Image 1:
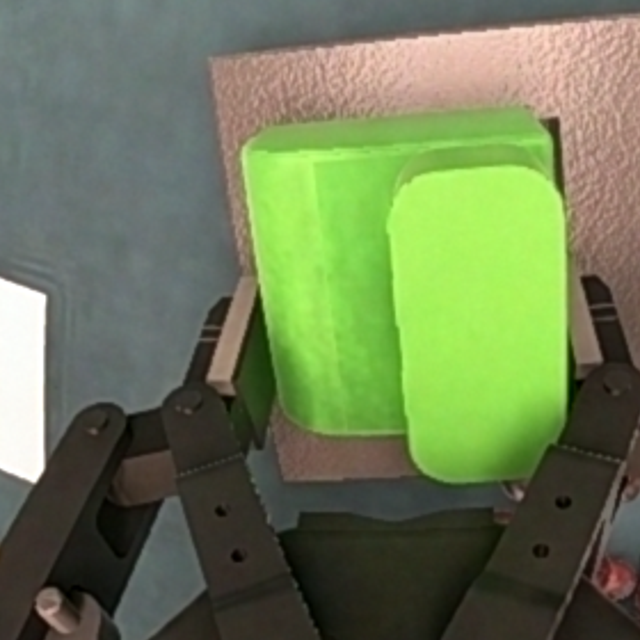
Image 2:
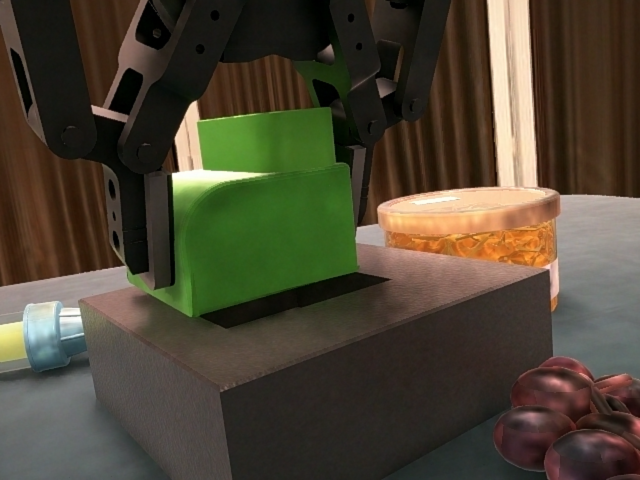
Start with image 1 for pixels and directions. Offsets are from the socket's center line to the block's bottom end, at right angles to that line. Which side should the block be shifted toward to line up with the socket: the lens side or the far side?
the far side
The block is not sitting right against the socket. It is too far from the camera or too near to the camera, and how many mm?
Too near to the camera, by 4.5 mm.
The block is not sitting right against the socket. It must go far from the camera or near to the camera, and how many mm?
Far from the camera, by 4.5 mm.
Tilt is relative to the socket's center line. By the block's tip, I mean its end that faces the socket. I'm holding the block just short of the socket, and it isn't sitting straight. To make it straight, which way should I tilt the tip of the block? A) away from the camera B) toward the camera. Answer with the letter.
A
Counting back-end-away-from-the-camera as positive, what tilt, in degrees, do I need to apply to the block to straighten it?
-2 degrees
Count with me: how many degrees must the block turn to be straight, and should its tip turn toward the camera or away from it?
2 degrees, away from the camera.
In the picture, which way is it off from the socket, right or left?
left
